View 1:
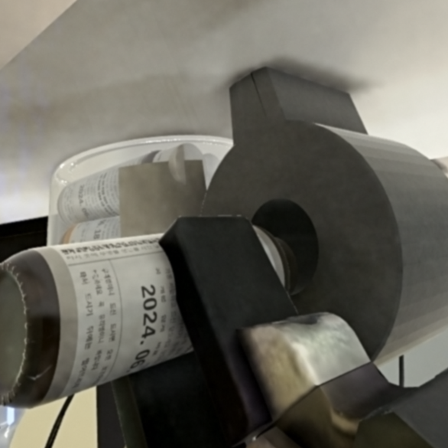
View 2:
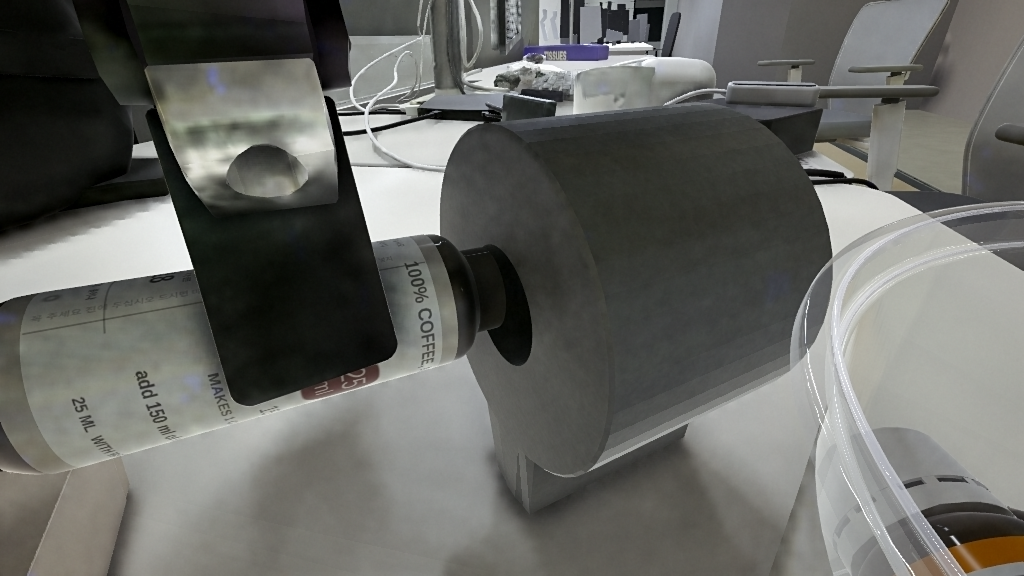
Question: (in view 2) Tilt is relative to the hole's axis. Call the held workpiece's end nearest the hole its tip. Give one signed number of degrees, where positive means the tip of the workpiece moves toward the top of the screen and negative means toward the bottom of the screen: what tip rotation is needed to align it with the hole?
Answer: 2
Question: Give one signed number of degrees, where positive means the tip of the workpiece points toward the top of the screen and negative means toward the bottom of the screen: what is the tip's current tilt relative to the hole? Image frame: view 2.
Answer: -2
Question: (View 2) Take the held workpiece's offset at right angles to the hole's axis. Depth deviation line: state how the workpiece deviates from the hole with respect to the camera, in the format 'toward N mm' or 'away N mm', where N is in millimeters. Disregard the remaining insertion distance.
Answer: toward 3.6 mm
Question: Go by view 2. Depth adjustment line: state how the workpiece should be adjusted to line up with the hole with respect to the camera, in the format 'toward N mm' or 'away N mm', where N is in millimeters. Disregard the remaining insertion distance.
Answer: away 3.6 mm
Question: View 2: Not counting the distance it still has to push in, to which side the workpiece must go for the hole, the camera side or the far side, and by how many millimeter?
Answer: To the far side, 3.6 mm.
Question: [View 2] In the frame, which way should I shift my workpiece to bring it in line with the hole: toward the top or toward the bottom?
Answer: bottom
